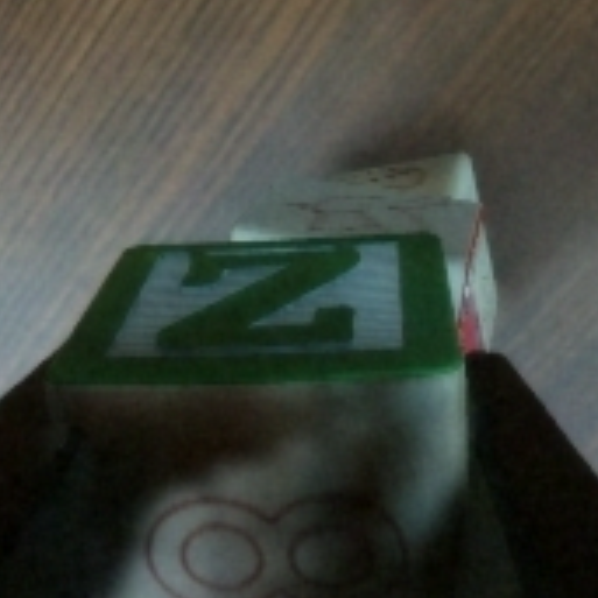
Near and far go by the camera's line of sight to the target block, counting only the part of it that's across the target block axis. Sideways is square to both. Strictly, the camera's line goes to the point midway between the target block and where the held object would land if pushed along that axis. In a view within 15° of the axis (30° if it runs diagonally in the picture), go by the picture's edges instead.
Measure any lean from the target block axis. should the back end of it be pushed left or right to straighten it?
left
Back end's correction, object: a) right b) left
b
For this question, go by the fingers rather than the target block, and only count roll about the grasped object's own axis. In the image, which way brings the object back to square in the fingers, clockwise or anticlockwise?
clockwise
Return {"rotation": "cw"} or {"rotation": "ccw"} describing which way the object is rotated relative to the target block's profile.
{"rotation": "ccw"}
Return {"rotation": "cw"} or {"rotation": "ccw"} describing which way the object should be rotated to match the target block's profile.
{"rotation": "cw"}
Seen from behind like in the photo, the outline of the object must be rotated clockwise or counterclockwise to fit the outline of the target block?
clockwise
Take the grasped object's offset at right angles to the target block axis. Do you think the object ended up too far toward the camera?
Yes
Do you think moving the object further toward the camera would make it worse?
Yes
